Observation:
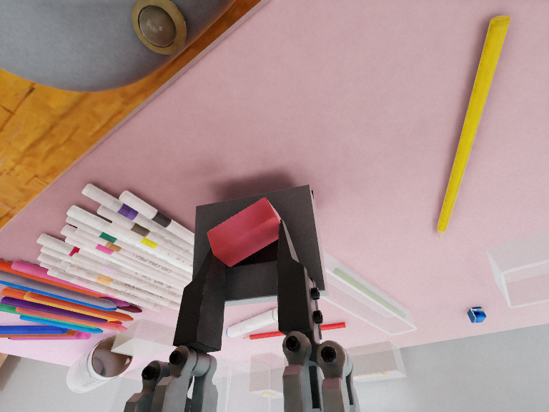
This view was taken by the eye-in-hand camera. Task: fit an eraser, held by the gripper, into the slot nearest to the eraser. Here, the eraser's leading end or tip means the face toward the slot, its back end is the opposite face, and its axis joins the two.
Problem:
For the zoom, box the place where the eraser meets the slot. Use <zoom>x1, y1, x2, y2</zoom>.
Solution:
<zoom>170, 170, 320, 320</zoom>
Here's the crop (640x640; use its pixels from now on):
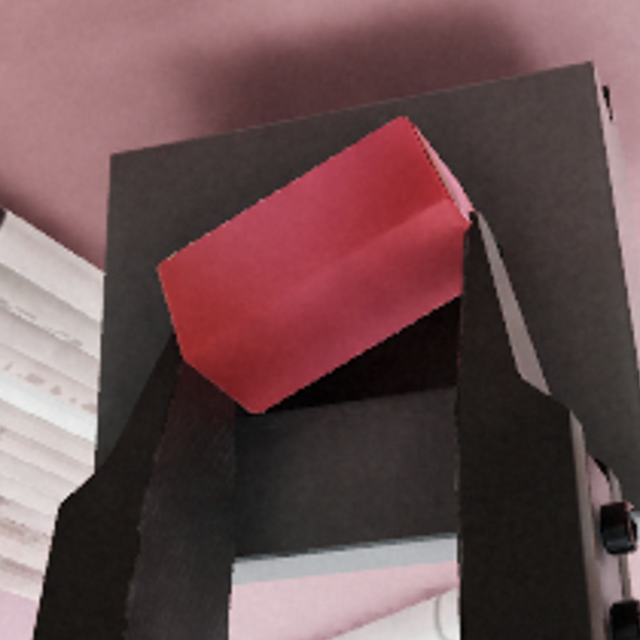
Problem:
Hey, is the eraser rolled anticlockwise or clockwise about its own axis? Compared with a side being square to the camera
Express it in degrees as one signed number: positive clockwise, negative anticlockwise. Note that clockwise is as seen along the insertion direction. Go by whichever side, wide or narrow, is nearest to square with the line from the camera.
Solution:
19.3
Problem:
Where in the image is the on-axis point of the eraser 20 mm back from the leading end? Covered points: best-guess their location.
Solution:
[293, 235]
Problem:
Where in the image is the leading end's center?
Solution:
[361, 300]
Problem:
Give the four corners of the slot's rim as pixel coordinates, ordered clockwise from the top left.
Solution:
[212, 283], [500, 235], [515, 378], [211, 421]
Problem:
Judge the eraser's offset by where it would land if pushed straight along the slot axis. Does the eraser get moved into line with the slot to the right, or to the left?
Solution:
left
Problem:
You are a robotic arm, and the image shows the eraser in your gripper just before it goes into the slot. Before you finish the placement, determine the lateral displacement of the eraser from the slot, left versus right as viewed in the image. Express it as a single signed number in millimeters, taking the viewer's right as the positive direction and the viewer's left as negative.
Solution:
+2.9 mm
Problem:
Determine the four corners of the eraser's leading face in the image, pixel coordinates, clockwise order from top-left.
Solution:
[226, 328], [462, 185], [506, 269], [255, 419]
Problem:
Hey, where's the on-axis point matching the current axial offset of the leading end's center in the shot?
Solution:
[340, 315]
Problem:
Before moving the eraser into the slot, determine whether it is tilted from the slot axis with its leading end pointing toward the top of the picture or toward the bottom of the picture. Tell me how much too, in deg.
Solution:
Down, 8.0 degrees
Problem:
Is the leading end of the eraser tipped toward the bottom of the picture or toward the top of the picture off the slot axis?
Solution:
Down
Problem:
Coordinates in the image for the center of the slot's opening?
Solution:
[356, 328]
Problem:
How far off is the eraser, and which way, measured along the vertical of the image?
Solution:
2.0 mm toward the top
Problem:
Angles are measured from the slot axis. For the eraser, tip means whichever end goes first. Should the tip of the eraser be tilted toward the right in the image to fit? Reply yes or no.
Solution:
no
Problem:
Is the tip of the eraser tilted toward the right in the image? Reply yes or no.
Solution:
yes
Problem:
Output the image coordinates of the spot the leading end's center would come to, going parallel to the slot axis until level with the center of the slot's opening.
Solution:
[375, 313]
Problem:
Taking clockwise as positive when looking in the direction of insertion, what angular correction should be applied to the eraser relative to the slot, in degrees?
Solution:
21.5°
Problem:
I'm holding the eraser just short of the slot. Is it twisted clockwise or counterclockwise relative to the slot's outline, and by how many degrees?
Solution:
Counterclockwise, 21.5 degrees.
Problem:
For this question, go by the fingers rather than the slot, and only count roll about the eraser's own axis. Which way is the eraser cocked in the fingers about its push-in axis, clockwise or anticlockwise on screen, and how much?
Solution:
anticlockwise, 19.8°
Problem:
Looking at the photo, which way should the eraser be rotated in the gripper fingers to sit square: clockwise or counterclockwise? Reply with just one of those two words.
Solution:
clockwise
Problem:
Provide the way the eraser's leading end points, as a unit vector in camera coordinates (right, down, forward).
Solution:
[0.37, 0.50, 0.78]
